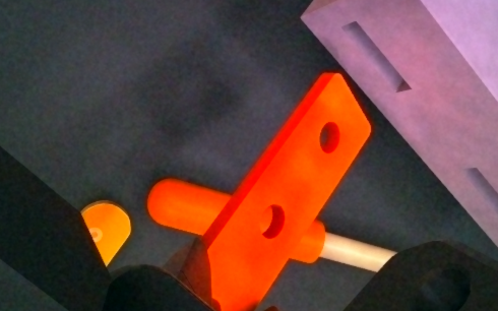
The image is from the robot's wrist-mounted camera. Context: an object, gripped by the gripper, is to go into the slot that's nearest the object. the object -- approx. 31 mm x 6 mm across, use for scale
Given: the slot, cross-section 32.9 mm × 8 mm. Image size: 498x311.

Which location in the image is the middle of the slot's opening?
[376, 58]
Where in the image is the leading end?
[350, 100]
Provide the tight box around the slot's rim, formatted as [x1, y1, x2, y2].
[340, 20, 412, 92]
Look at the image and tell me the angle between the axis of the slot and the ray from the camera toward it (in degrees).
53 degrees
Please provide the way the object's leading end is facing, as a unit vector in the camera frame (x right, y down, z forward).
[0.56, -0.73, 0.39]
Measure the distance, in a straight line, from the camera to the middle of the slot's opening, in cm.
21.7 cm
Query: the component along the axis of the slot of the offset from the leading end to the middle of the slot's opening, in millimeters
13.9 mm
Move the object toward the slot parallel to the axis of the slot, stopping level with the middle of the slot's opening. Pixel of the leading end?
[368, 73]
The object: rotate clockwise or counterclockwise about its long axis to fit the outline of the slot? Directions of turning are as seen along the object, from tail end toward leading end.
Counterclockwise
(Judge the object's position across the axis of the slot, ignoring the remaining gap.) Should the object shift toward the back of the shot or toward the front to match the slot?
Toward the front
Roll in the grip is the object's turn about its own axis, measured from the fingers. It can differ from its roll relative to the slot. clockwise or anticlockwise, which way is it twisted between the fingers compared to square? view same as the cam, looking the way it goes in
clockwise
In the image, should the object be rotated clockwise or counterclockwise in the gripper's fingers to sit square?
counterclockwise
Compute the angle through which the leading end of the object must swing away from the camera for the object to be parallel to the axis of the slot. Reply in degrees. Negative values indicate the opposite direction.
1
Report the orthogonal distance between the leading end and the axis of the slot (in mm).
10.2 mm
